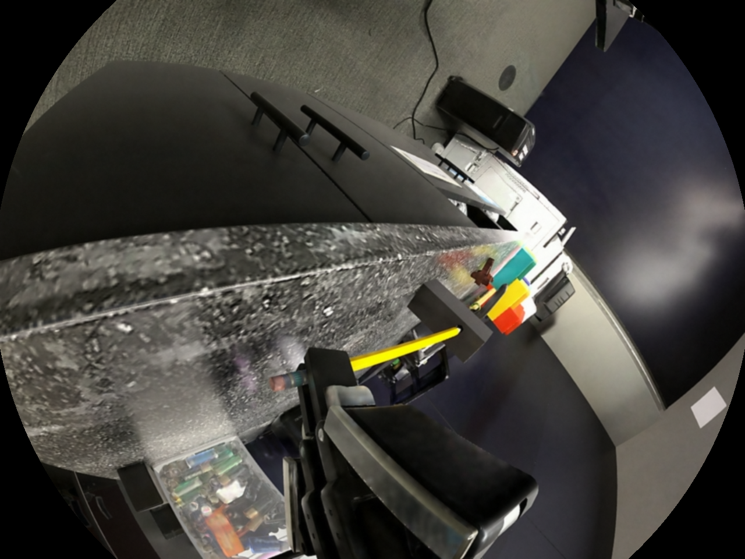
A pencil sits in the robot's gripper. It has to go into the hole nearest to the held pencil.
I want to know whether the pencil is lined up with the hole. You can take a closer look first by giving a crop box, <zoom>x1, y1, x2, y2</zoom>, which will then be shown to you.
<zoom>400, 300, 500, 400</zoom>
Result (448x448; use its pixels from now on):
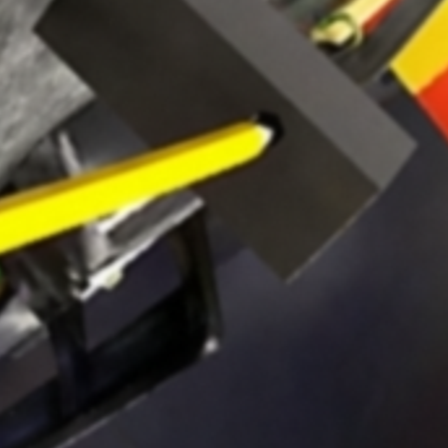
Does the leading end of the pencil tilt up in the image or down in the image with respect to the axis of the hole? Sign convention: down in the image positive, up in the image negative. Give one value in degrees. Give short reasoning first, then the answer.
Leading end at [269, 132]
50 mm back along its center line: [154, 173]
If it were straight, that would be at [167, 220]
The difference has a component of 40.1 px up in the image
At about 4.97 px/mm, that's 40.1 / 4.97 = 8.1 mm
Its tail end leans asin(8.1 / 50) = 9° that way, so its leading end points down in the image
So: 9
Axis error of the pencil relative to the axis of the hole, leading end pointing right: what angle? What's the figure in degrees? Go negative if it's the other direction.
4
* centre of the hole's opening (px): [267, 128]
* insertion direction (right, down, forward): [0.64, -0.16, 0.75]
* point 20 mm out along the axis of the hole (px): [231, 159]
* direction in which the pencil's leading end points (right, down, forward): [0.69, 0.01, 0.73]
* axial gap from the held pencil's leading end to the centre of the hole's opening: 4.2 mm
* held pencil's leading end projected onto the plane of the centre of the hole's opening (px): [275, 126]
